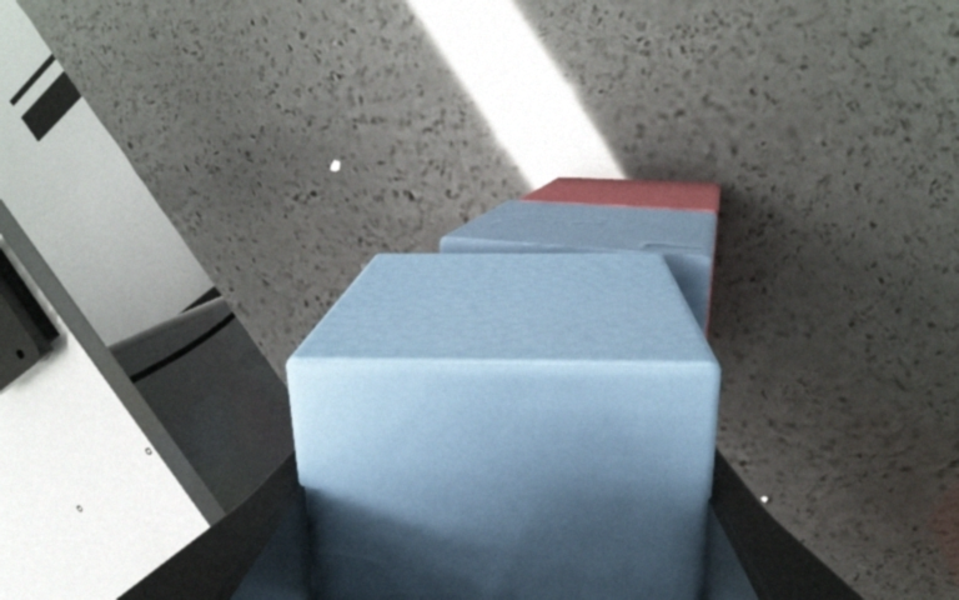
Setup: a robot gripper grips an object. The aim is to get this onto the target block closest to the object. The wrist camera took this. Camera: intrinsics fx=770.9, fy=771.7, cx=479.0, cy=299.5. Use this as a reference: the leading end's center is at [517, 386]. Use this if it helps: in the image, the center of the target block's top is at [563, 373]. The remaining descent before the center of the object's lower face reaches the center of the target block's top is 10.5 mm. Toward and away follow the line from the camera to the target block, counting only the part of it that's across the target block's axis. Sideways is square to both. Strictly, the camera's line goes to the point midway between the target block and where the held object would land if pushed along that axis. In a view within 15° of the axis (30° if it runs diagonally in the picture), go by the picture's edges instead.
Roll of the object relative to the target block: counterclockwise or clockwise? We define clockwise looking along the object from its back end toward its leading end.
counterclockwise
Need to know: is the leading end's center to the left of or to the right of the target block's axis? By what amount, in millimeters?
left, 6.5 mm
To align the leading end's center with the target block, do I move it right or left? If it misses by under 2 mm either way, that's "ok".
right
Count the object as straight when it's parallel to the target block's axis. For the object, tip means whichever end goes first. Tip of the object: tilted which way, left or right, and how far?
12° to the left
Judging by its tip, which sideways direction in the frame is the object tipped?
Left
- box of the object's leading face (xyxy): [374, 251, 663, 510]
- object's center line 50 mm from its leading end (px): [502, 533]
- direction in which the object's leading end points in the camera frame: [0.09, -0.31, 0.95]
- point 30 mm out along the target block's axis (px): [530, 432]
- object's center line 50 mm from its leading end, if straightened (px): [431, 513]
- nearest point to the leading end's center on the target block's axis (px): [552, 391]
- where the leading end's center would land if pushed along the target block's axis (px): [529, 368]
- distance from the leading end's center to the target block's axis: 7.3 mm
